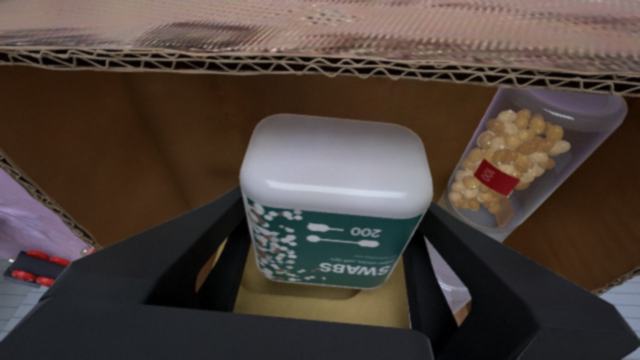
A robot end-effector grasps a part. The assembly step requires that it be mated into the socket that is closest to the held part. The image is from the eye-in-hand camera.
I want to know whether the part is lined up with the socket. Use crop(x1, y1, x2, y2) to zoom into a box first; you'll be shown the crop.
crop(160, 30, 490, 360)
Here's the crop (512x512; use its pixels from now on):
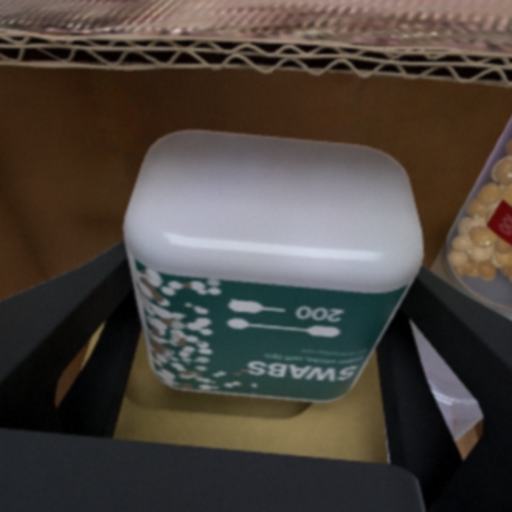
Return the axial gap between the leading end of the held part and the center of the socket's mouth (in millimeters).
11.0
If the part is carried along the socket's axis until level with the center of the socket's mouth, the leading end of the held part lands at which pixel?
(254, 349)
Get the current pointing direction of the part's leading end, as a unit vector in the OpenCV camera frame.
[-0.07, 0.66, 0.75]
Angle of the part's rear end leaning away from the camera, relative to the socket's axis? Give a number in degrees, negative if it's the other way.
1
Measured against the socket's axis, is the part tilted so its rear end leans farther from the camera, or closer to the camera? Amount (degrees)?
1° farther
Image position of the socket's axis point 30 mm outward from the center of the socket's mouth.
(217, 301)
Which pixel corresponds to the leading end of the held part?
(255, 332)
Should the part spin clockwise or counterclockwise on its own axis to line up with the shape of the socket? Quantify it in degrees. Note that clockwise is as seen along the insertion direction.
1° clockwise
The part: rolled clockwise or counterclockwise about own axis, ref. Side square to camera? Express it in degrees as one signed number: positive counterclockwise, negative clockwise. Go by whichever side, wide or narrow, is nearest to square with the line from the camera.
5
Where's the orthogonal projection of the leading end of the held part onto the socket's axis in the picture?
(219, 334)
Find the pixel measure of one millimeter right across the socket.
3.0
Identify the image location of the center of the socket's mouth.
(220, 350)
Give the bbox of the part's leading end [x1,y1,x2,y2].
[149, 275, 357, 401]
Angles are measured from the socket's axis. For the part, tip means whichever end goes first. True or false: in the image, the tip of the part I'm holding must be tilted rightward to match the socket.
True
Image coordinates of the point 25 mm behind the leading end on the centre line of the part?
(262, 286)
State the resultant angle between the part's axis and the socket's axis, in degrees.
4
